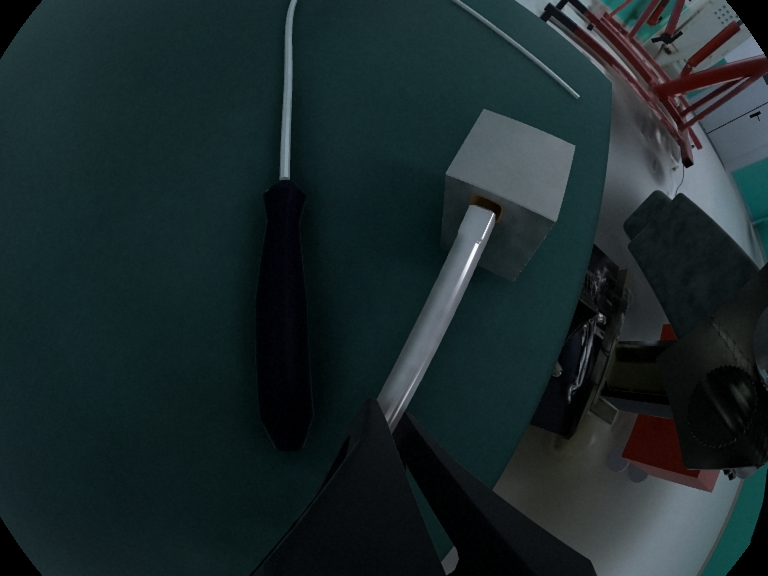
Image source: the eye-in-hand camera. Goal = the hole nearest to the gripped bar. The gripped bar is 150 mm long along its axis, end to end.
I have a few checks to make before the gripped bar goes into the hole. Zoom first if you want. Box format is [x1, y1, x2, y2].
[410, 180, 560, 330]
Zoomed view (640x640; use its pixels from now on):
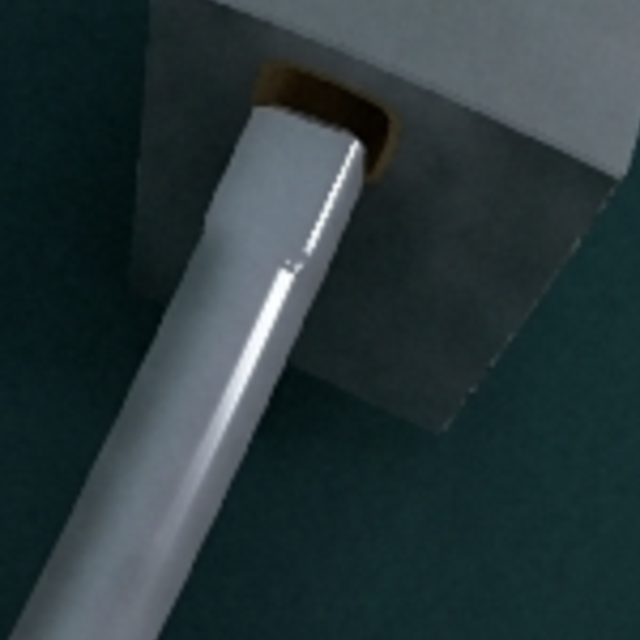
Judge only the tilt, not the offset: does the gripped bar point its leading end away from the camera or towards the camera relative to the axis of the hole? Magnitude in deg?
11° towards
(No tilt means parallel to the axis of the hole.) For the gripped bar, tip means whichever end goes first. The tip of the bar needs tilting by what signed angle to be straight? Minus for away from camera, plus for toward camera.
-11°
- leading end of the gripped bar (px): [314, 136]
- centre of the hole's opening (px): [322, 122]
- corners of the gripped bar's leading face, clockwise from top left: [257, 91], [369, 131], [366, 180], [263, 142]
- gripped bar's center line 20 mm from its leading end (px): [218, 354]
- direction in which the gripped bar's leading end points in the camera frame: [0.44, -0.89, 0.05]
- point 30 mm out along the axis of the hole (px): [172, 432]
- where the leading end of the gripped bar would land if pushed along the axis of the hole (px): [319, 124]
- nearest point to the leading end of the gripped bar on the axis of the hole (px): [317, 135]
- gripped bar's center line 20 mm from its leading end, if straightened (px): [218, 336]
